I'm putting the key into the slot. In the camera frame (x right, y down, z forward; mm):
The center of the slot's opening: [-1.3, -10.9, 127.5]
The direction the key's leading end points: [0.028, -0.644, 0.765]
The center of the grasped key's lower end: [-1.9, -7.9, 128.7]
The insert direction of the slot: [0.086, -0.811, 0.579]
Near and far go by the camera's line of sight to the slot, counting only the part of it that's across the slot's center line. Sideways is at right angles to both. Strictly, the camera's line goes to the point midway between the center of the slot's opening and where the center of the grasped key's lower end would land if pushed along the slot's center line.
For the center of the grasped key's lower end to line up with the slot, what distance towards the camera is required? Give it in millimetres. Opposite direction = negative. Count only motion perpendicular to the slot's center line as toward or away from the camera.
+2.8

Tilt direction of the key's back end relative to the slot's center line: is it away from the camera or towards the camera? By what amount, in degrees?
Towards, 15°

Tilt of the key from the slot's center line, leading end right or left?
Left
